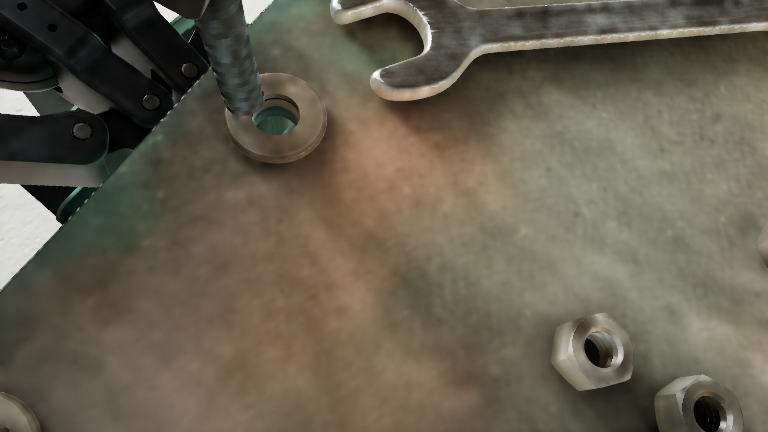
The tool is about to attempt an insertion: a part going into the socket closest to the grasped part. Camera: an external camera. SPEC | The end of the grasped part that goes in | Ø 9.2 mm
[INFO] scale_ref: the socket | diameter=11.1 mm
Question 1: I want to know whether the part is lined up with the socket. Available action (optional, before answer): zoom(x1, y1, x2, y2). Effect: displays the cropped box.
zoom(100, 0, 330, 230)
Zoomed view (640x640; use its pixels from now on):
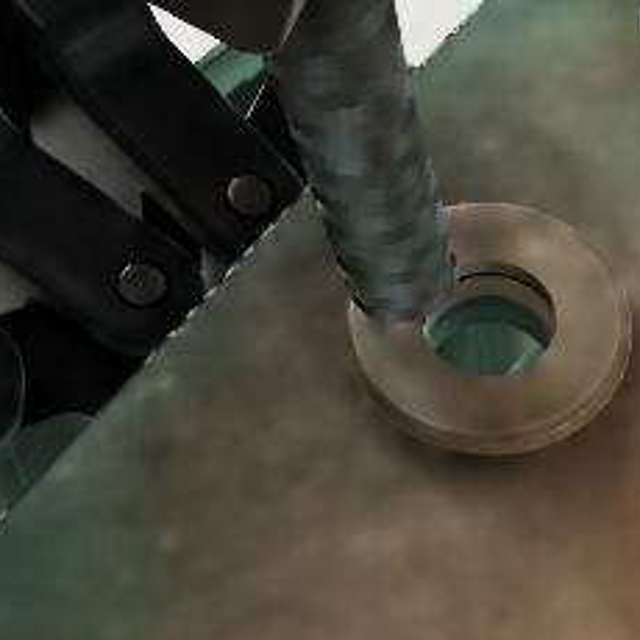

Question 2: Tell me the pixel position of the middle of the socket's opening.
(489, 318)

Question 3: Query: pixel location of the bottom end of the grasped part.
(405, 283)

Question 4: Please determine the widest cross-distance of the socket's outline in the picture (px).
135 px

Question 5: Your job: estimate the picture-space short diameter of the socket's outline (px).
115 px

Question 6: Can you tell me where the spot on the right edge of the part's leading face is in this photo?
(461, 277)

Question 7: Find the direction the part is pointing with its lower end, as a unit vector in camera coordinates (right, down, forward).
[-0.03, 0.44, 0.90]

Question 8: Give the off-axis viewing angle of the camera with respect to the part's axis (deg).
39.0 degrees

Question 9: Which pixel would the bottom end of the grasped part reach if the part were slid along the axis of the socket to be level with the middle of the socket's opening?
(406, 302)

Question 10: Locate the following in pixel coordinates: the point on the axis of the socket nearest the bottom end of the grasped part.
(489, 300)

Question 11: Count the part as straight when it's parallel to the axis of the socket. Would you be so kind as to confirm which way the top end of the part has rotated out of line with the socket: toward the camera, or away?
Away

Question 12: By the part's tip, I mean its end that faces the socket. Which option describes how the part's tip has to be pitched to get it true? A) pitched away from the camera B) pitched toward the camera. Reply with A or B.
A

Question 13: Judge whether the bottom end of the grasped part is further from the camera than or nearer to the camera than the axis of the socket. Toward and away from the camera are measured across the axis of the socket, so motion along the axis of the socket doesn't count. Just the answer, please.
Further

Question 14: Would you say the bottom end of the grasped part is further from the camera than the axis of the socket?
Yes

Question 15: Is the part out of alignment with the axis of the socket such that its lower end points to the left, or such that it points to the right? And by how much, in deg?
Right, 7.7 degrees

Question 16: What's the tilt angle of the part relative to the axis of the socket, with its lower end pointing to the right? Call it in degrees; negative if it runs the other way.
7.7
